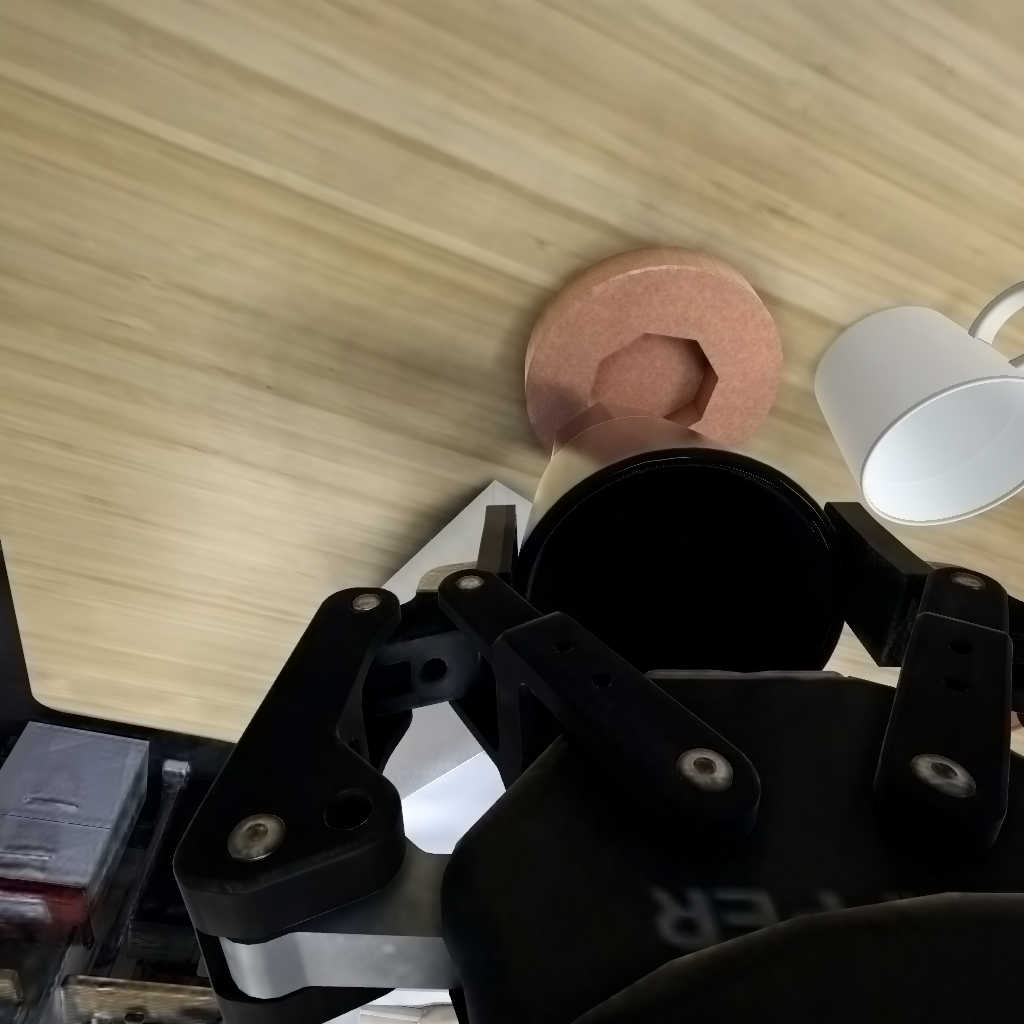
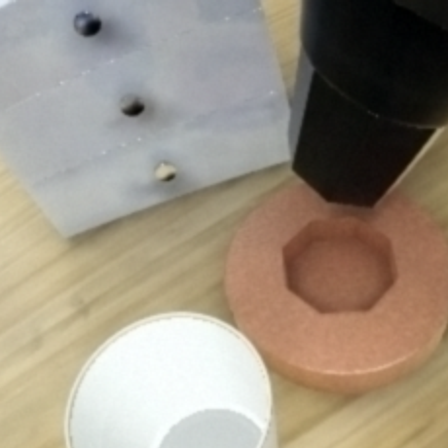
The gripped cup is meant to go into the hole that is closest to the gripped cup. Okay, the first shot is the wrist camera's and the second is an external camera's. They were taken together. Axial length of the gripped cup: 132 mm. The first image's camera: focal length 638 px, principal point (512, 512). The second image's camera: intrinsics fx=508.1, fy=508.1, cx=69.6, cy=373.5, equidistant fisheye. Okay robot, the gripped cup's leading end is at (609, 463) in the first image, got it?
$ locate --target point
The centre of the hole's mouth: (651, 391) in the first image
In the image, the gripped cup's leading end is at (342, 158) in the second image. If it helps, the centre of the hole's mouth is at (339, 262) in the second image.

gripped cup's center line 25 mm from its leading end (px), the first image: (617, 480)
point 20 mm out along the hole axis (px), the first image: (659, 415)
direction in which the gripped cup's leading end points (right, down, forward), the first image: [0.03, -0.33, 0.94]
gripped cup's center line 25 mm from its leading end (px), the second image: (359, 123)
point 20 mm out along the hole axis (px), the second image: (337, 235)
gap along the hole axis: 44 mm
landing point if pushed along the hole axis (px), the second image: (348, 223)
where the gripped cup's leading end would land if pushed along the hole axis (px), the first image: (599, 405)
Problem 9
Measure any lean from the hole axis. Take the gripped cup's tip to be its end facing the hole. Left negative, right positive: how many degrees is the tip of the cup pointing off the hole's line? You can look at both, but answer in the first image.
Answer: -6°
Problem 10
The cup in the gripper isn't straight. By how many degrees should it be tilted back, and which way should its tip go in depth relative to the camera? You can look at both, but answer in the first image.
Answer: 22°, tip toward the camera
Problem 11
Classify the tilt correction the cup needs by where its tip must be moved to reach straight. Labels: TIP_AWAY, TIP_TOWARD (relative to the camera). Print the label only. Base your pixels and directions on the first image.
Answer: TIP_TOWARD
